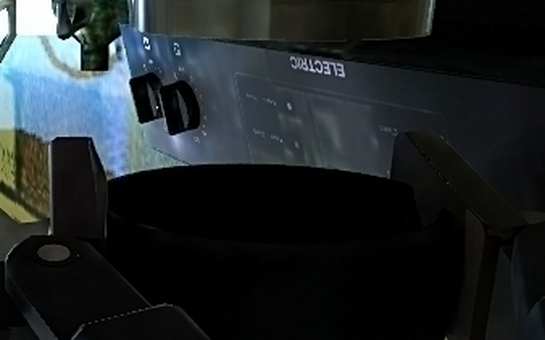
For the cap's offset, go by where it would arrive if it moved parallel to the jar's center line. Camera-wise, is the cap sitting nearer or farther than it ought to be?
nearer
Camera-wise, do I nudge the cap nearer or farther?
farther
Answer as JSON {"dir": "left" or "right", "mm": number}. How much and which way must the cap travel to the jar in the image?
{"dir": "right", "mm": 0.8}
